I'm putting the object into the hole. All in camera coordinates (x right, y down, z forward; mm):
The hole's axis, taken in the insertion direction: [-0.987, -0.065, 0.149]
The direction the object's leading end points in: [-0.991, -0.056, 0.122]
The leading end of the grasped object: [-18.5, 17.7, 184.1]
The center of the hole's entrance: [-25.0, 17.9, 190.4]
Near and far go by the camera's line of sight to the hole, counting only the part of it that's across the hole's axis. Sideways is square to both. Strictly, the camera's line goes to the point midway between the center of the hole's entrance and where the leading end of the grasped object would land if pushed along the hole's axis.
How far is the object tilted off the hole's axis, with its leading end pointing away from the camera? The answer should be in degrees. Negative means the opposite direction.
-1.5
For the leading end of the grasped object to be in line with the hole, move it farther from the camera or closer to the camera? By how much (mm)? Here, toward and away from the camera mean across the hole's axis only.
5 mm farther
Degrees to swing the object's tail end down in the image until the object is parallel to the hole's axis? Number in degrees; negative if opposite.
0.7
